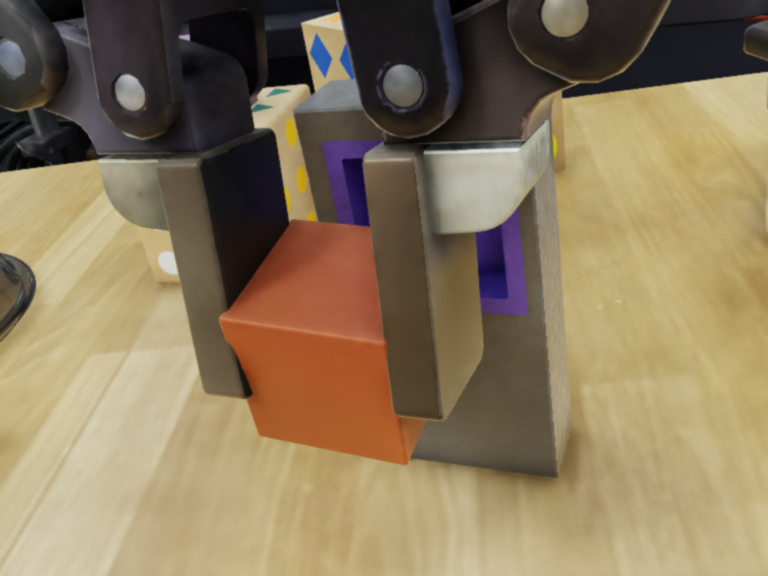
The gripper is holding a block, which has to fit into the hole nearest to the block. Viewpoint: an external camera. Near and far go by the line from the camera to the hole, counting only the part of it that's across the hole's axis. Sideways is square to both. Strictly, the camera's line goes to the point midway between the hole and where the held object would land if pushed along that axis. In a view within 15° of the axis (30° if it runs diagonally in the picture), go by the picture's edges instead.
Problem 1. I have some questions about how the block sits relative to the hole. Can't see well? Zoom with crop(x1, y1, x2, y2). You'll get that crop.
crop(230, 10, 610, 390)
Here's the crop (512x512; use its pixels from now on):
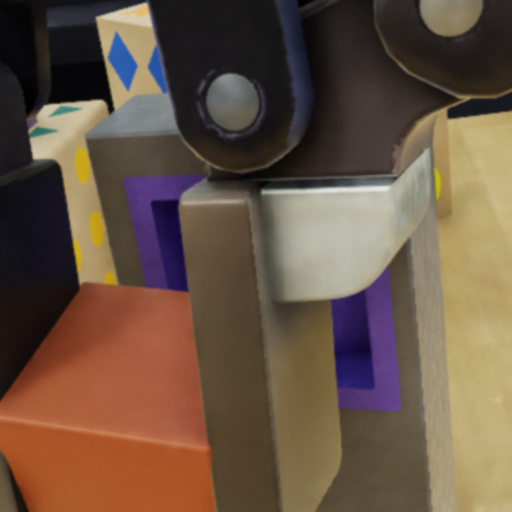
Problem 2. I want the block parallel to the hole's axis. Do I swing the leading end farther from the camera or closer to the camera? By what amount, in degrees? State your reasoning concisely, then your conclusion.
If it were straight, the block would be seen about 39° from end-on
It's seen about 45° from end-on
Its rear end leans 45 - 39 = 6° farther from the camera, so its leading end points closer to the camera
So: Farther, 6°
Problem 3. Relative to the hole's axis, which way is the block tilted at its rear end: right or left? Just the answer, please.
Right
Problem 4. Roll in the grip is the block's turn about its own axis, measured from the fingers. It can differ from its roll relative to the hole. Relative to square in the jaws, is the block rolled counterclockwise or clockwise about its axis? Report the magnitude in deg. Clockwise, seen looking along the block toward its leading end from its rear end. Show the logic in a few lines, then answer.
Across its leading end, its midline runs from (101, 361) to (293, 385)
Square in the fingers, that would run from (103, 368) to (292, 378)
So it's rolled about 5° clockwise
So: Clockwise, 5°
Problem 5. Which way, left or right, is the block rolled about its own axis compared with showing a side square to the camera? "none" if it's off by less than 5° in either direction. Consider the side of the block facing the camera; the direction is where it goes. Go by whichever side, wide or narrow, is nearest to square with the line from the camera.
Left
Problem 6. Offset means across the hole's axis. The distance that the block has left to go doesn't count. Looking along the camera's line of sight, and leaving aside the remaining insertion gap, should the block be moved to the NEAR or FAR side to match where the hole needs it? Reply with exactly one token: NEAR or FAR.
FAR
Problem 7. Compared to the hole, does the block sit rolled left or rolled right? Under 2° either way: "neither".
Right
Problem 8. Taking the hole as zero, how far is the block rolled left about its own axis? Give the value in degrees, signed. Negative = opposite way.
-5
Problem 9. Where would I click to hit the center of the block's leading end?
(194, 373)
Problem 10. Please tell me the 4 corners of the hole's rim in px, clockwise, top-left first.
(149, 200), (354, 195), (375, 389), (186, 380)
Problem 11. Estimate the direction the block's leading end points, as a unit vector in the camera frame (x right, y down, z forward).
[0.33, -0.63, 0.70]
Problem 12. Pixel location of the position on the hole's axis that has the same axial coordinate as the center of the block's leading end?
(198, 390)
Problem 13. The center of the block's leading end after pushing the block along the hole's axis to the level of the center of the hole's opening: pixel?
(260, 279)
